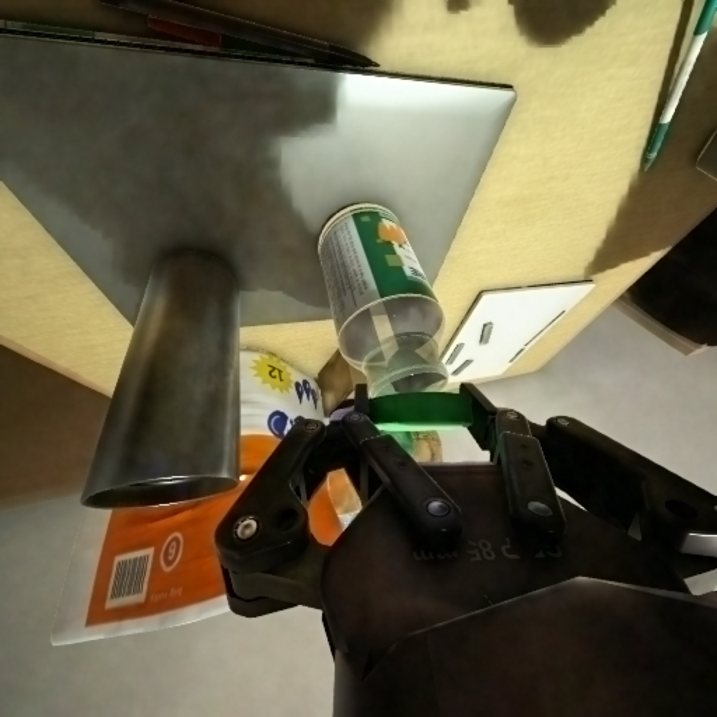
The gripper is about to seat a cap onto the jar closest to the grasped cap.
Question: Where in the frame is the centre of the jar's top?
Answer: (410, 391)

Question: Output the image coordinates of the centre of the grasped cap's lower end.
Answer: (416, 402)

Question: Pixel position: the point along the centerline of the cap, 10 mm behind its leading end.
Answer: (417, 420)

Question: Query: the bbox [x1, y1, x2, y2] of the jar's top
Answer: [372, 371, 448, 408]

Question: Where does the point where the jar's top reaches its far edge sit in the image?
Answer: (414, 403)

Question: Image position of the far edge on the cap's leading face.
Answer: (420, 409)

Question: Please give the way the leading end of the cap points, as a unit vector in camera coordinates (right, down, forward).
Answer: [-0.01, -0.95, 0.32]

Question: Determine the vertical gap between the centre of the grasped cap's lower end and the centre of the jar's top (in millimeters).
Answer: 14.7

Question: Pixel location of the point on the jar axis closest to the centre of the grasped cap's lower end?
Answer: (417, 412)

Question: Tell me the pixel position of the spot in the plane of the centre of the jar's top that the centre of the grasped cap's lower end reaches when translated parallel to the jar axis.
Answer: (408, 380)

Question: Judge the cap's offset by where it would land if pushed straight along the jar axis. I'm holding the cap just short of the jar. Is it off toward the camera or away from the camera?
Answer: It's off toward the camera.

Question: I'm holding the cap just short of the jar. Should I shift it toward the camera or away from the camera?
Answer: I should shift it away from the camera.

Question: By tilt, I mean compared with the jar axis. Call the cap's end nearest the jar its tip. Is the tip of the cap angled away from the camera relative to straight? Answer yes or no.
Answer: no

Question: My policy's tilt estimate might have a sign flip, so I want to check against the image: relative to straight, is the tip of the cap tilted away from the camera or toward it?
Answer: The tip is tilted toward the camera.

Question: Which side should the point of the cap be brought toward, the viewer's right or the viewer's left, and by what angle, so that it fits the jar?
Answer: The viewer's left, 15°

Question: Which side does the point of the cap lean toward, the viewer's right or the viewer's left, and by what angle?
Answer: The viewer's right, 15°
